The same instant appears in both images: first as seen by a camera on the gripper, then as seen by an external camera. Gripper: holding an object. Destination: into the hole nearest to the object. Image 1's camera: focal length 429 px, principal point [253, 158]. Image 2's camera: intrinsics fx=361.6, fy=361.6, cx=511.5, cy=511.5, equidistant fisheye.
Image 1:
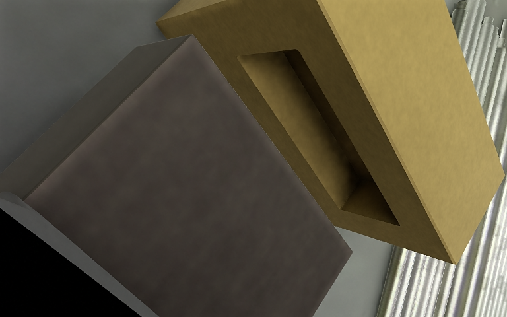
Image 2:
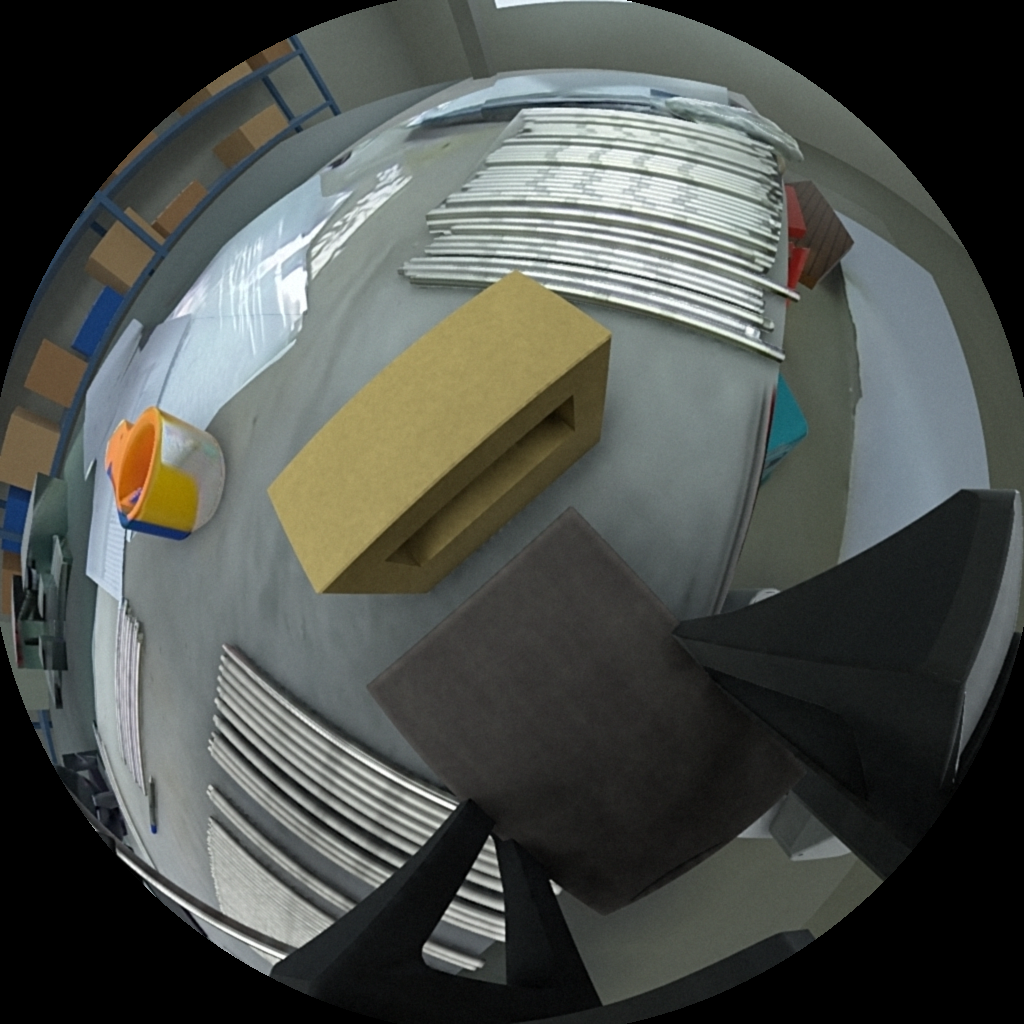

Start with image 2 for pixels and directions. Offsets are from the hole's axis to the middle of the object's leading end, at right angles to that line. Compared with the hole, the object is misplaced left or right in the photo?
Left
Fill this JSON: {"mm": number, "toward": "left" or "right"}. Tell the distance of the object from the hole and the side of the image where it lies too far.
{"mm": 23.8, "toward": "left"}
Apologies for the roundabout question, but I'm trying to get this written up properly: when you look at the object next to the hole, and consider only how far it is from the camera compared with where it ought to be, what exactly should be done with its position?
Move it farther from the camera
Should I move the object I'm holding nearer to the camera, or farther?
I should move it farther.
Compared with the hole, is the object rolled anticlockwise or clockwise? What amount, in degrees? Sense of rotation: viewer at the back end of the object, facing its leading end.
0 deg
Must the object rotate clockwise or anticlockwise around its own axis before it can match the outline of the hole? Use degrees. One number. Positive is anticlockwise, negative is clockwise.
0
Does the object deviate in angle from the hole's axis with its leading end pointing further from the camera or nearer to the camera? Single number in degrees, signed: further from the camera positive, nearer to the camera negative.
1
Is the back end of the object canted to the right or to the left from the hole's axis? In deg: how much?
1 deg right
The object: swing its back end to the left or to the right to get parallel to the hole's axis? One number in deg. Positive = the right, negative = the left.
-1
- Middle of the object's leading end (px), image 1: [254, 156]
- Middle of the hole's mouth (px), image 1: [322, 146]
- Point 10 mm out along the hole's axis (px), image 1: [304, 169]
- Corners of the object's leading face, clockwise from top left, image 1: [136, 44], [193, 31], [354, 252], [289, 228]
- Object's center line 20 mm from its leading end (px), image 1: [201, 221]
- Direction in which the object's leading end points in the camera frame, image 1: [0.59, -0.73, 0.35]
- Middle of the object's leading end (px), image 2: [473, 604]
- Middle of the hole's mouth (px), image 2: [488, 489]
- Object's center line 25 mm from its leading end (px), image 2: [536, 677]
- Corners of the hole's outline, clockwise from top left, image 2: [383, 561], [573, 393], [575, 432], [421, 567]
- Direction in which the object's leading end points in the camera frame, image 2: [-0.65, -0.71, 0.28]
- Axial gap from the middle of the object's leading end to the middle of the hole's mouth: 24.8 mm
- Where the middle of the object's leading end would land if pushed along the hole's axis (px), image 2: [419, 534]
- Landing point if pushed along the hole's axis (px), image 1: [311, 88]
